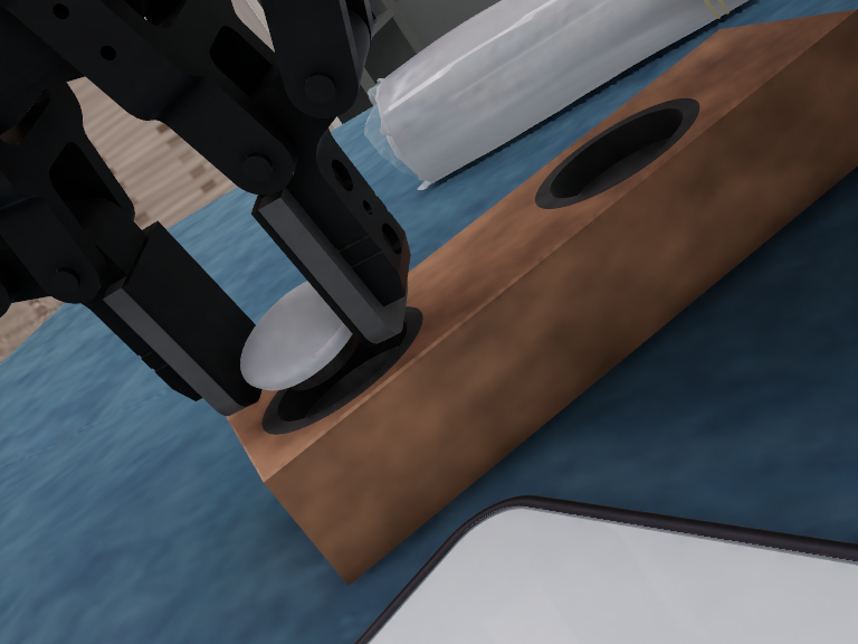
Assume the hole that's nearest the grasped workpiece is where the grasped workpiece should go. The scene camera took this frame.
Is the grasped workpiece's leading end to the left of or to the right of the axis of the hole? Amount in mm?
1.3 mm left

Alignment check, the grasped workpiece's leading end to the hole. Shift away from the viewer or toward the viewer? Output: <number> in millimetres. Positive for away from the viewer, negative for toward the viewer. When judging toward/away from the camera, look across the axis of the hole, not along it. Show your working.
Bottom at (322, 353), hole at (341, 368)
Gap along the axis ≈ 5.3 mm
Pushed straight in, it lands at (337, 373)
Its miss has a component of 1.7 px toward the viewer
Scale that way ≈ 1.46 px/mm
Offset = 1.7 / 1.46 = 1.2 mm
So: 1.2

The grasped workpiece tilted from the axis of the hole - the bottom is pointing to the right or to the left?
Right

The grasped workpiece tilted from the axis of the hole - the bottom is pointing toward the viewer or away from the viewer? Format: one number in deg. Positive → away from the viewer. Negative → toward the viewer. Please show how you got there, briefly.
Bottom at (322, 353)
10 mm back along its center line: (292, 321)
If it were straight, that would be at (293, 315)
The difference has a component of 2.6 px toward the viewer
At about 1.22 px/mm, that's 2.6 / 1.22 = 2.1 mm
Its back end leans asin(2.1 / 10) = 12° that way, so its bottom points away from the viewer
So: 12

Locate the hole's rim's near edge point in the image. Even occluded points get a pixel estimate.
(357, 388)

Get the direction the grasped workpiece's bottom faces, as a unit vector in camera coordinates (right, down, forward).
[0.55, 0.65, 0.52]

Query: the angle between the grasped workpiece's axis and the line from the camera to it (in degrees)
61
